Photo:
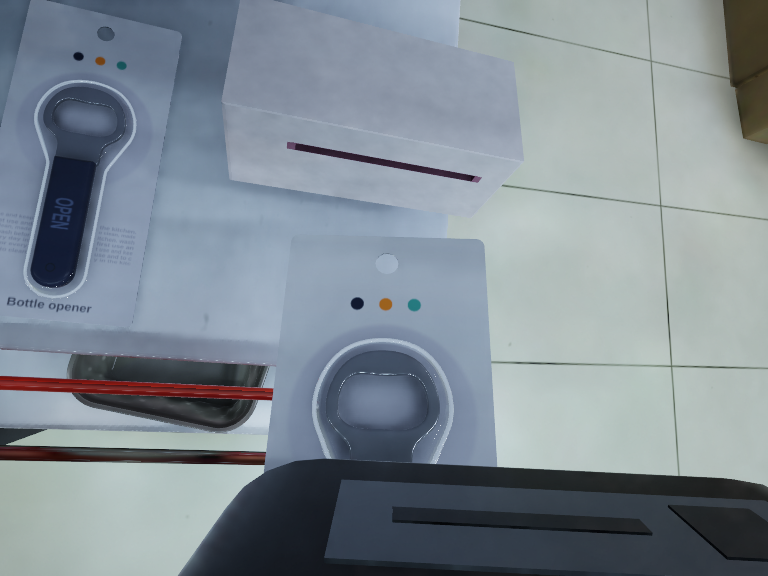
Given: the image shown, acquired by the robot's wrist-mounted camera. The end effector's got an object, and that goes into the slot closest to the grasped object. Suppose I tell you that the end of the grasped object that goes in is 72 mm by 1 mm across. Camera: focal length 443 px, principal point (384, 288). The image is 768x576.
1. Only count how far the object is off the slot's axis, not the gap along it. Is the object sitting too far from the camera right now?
No

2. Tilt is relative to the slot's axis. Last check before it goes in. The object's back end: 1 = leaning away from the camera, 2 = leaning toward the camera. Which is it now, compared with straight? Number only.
2

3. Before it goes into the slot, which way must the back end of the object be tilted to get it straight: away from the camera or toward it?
The back end must be tilted 2° away from the camera.

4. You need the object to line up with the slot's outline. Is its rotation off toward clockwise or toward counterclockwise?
It's off toward counterclockwise.
